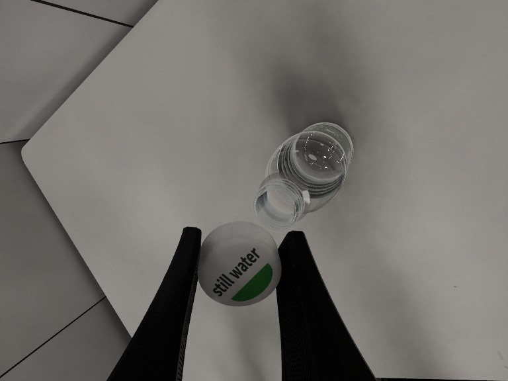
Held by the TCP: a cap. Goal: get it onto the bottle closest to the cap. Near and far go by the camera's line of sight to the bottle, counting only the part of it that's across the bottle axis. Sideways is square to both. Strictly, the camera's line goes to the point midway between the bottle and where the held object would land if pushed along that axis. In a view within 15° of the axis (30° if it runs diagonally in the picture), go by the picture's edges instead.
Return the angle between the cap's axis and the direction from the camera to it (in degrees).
35°
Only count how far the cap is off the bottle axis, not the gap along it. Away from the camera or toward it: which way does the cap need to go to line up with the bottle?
toward
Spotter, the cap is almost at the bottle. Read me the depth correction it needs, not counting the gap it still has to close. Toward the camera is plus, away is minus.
+2.4 mm
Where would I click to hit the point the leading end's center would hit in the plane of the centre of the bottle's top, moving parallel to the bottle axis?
[273, 214]
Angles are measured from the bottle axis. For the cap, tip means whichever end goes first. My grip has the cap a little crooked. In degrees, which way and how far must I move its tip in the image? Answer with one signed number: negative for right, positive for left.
-23°
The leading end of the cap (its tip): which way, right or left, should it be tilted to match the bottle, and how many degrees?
Right, 23°
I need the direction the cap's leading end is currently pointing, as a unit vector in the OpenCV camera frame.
[-0.08, -0.35, 0.93]
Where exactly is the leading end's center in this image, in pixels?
[239, 255]
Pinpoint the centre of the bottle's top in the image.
[274, 209]
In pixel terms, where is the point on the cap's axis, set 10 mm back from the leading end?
[239, 271]
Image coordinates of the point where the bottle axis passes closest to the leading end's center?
[240, 250]
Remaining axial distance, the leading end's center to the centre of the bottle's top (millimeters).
42.0 mm
